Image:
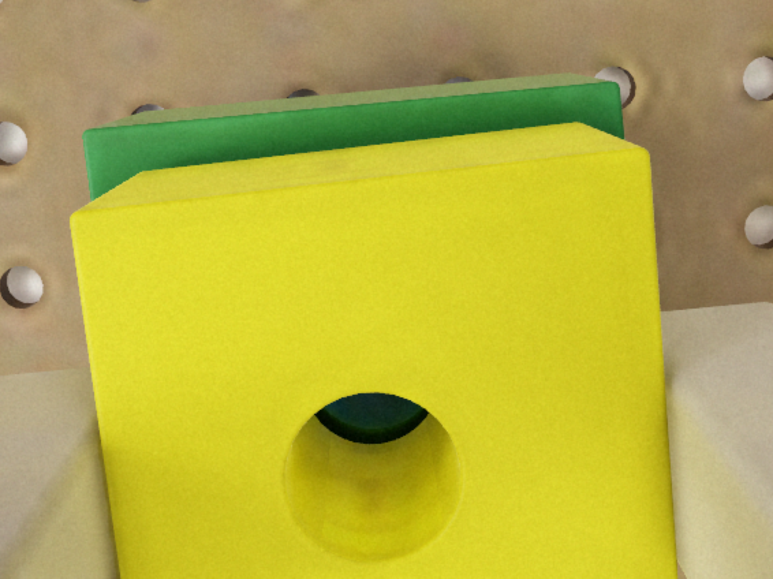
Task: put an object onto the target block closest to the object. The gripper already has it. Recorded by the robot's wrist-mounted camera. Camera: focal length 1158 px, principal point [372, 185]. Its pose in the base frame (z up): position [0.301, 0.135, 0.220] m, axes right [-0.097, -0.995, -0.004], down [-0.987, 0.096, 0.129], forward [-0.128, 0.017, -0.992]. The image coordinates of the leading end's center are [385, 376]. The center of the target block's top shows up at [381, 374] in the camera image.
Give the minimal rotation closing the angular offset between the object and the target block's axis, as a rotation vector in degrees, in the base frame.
[-1, 0, 0]

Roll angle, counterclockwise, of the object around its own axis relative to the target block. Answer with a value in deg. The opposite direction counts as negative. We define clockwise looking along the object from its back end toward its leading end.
0.6

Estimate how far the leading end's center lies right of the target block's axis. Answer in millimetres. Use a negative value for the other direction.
0.4

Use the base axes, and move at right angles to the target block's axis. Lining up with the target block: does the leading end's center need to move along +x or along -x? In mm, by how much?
0.0 mm

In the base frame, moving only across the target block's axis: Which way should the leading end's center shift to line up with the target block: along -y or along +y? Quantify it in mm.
0.4 mm +y

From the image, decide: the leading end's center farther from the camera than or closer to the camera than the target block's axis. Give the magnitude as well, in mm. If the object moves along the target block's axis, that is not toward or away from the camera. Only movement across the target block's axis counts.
0.0 mm

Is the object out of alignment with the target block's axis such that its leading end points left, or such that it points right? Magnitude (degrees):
0.6° left

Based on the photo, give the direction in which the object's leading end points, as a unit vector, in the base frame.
[0.00, 0.01, -1.00]
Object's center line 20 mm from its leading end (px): [388, 438]
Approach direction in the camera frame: [0.00, -0.13, 0.99]
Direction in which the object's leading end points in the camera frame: [-0.01, -0.13, 0.99]
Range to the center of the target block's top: 13.2 cm

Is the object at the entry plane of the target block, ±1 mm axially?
Yes
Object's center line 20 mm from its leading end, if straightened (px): [386, 438]
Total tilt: 0.6°
